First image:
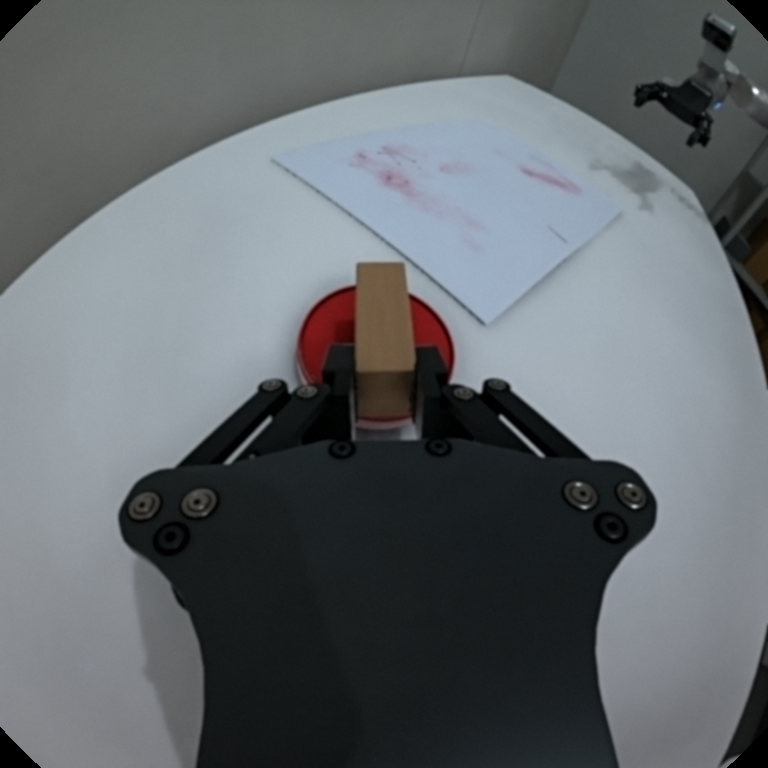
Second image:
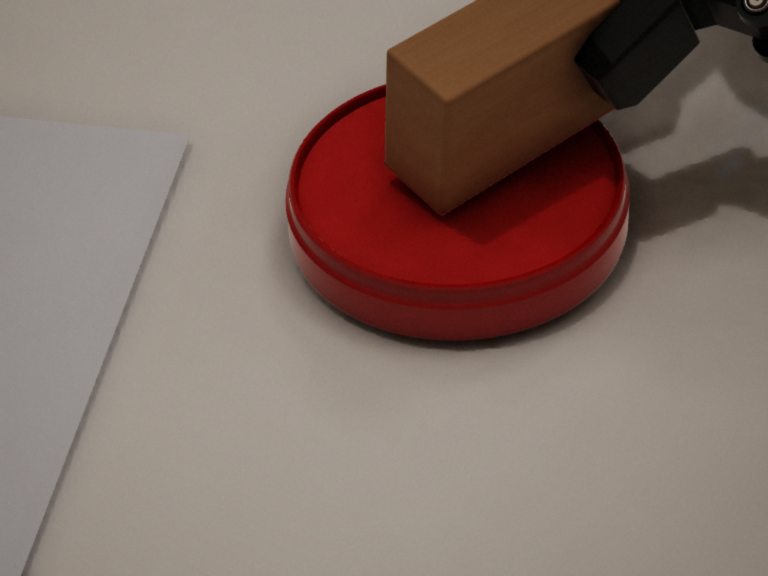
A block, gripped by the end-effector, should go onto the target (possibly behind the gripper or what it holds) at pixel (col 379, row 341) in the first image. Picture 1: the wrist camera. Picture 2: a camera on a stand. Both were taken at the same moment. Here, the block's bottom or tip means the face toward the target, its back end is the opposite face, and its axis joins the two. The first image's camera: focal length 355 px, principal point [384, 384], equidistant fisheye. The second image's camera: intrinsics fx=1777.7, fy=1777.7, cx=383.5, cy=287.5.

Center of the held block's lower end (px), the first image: [380, 361]
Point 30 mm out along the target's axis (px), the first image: [394, 290]
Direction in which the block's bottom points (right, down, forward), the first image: [-0.03, 0.50, 0.87]
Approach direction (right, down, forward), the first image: [-0.17, 0.47, 0.87]
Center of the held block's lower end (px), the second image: [502, 136]
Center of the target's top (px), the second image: [456, 174]
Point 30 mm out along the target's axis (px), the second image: [452, 43]
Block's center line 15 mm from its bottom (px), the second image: [507, 79]
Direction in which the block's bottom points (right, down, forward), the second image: [-0.01, 0.63, 0.78]
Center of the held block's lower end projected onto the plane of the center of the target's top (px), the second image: [502, 149]
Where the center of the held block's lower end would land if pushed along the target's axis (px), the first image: [379, 366]

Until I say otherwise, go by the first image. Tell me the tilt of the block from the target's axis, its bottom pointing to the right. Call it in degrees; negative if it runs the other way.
+8

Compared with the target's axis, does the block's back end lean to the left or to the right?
Left

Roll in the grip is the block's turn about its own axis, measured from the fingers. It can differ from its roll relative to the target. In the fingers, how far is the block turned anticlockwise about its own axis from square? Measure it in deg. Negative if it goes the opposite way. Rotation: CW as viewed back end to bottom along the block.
+1

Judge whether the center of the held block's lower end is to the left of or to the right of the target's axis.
Right

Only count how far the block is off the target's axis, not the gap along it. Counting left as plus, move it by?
2.8 mm

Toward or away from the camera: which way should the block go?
Away from the camera

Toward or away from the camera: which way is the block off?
Toward the camera
